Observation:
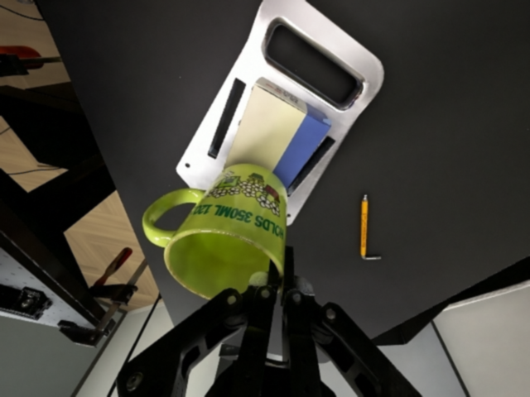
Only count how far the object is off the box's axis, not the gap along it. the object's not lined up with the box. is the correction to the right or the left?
to the left
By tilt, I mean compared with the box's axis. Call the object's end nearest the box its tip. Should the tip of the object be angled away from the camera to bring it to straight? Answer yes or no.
no
